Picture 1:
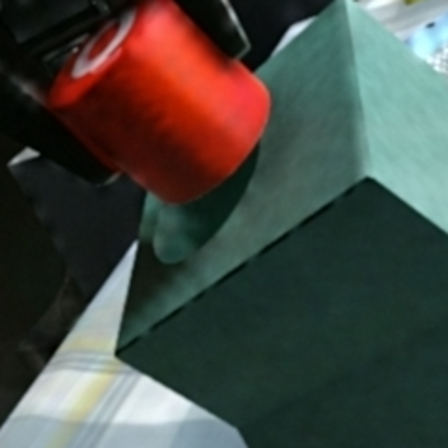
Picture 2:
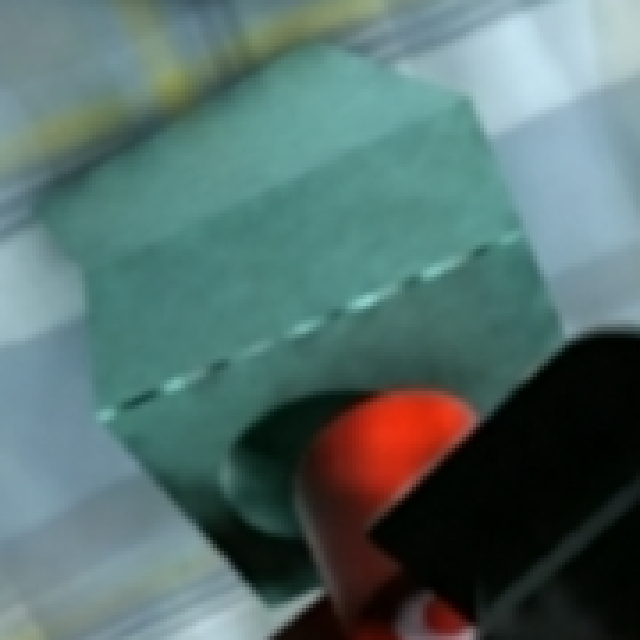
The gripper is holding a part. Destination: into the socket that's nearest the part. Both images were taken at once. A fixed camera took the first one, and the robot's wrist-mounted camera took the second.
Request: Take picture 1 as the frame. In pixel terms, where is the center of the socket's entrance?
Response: [204, 189]

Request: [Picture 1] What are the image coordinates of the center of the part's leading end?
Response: [211, 143]

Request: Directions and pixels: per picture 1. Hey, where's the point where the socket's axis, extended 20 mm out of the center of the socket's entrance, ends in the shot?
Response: [124, 134]

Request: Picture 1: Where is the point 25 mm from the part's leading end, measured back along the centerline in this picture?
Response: [118, 58]

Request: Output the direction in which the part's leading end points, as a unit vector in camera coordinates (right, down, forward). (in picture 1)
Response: [0.70, 0.65, 0.31]

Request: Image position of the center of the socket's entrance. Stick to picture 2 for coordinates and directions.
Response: [330, 468]

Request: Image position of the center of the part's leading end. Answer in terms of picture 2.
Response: [390, 469]

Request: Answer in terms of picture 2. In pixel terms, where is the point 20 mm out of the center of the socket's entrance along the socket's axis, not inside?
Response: [354, 571]

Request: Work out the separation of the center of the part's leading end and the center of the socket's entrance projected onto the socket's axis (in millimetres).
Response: 6.0 mm

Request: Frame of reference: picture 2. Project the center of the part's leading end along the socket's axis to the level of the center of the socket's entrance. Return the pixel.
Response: [382, 440]

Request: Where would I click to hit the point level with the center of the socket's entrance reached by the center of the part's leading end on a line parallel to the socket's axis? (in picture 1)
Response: [235, 160]

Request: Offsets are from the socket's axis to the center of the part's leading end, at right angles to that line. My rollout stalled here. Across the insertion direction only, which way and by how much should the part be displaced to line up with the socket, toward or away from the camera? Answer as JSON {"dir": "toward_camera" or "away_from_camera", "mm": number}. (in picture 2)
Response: {"dir": "away_from_camera", "mm": 3.4}
